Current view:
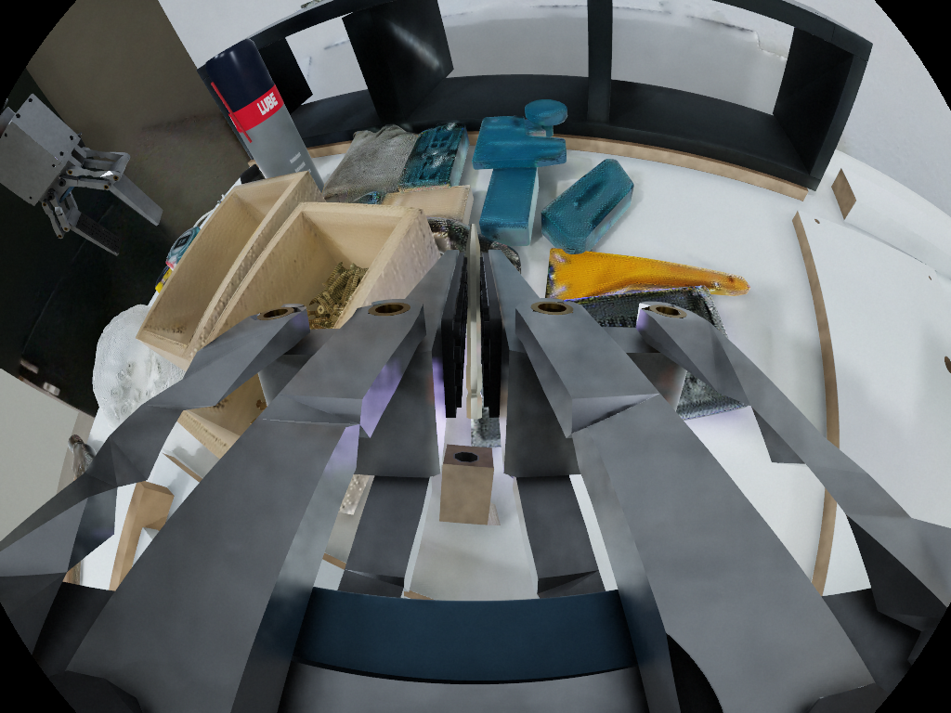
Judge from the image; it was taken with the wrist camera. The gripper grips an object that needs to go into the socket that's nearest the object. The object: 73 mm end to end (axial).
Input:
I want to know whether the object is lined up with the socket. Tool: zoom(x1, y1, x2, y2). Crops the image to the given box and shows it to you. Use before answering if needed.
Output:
zoom(370, 300, 570, 500)
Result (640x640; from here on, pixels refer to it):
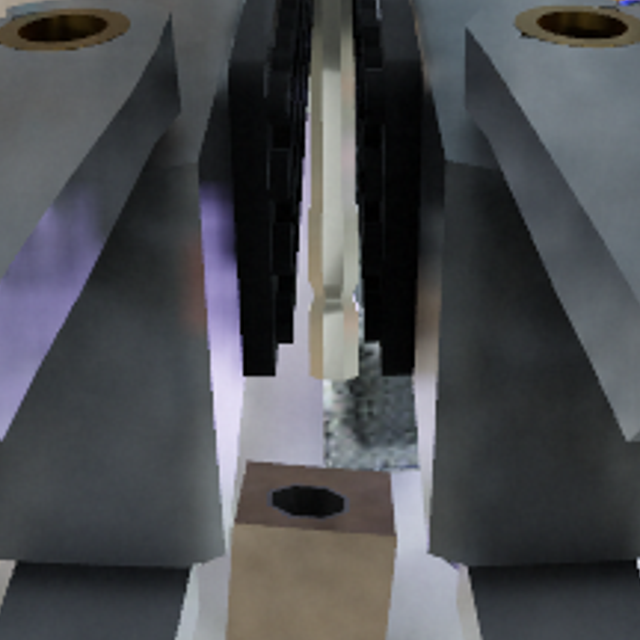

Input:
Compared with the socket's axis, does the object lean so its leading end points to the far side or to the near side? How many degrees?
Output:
1° to the far side

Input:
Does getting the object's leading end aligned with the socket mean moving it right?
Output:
No

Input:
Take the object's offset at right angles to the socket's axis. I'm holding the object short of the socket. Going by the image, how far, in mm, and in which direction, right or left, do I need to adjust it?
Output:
1.8 mm, left

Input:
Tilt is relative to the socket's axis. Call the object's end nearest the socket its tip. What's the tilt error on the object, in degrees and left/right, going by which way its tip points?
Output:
5° right

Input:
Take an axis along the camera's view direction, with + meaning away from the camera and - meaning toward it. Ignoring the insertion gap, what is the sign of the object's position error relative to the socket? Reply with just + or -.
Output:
-

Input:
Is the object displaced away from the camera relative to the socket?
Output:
No
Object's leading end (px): (334, 372)
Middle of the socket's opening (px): (308, 501)
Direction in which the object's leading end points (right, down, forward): [0.01, 0.99, 0.17]
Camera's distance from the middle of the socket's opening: 15.2 cm
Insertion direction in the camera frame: [-0.09, 0.99, 0.15]
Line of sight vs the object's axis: 71°
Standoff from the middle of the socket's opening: 18.2 mm
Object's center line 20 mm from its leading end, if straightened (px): (348, 211)
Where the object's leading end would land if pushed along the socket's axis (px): (321, 507)
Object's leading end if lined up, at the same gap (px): (319, 367)
